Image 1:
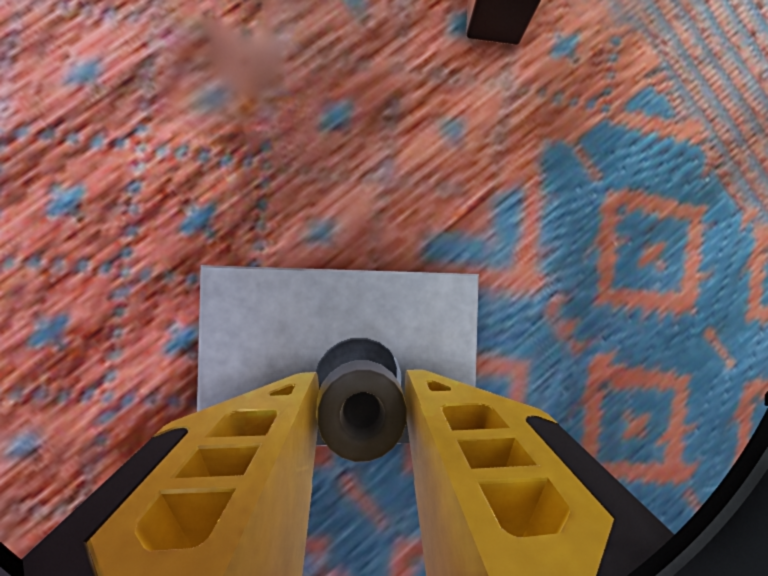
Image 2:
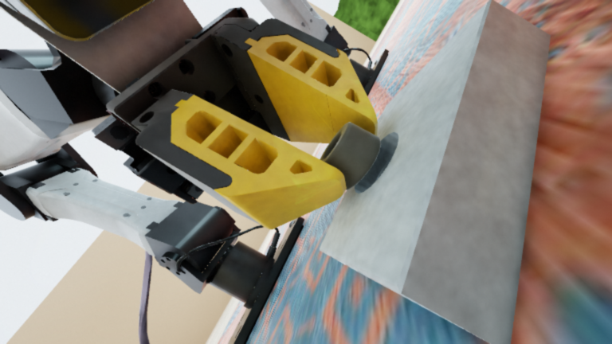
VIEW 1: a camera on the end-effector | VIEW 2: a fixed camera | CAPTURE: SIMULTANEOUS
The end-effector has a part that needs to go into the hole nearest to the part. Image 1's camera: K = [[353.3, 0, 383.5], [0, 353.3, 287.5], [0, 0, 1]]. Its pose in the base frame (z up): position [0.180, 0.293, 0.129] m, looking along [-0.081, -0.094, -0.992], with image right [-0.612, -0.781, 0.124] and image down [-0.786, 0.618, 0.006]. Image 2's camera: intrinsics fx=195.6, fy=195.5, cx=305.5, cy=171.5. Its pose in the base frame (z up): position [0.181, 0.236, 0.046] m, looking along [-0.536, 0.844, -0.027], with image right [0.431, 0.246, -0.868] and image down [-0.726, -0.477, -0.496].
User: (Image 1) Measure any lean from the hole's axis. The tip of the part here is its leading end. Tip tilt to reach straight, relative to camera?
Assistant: 5° toward the camera.
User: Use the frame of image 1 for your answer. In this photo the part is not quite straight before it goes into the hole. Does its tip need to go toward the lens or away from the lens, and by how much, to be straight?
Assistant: Toward the lens, 5°
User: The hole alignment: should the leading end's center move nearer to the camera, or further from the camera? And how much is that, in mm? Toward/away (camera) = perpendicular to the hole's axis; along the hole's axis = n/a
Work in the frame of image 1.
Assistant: Nearer, 5.8 mm
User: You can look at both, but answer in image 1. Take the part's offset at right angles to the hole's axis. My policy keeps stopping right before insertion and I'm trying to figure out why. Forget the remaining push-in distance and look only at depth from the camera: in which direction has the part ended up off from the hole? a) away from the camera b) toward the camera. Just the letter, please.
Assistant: a
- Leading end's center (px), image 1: (360, 403)
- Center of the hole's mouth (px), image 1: (358, 381)
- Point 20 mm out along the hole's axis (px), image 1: (362, 403)
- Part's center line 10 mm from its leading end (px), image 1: (362, 412)
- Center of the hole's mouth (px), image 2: (374, 162)
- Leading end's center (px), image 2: (360, 164)
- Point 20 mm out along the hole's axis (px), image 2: (328, 136)
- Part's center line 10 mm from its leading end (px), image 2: (339, 151)
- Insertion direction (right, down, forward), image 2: [0.87, 0.50, 0.03]
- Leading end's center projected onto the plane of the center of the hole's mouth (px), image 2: (366, 168)
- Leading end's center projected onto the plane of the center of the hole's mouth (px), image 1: (360, 400)
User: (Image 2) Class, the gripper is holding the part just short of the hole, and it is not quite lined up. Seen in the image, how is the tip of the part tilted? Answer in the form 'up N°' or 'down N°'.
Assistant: down 4°
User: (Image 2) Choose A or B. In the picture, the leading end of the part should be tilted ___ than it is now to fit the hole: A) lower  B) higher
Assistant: B
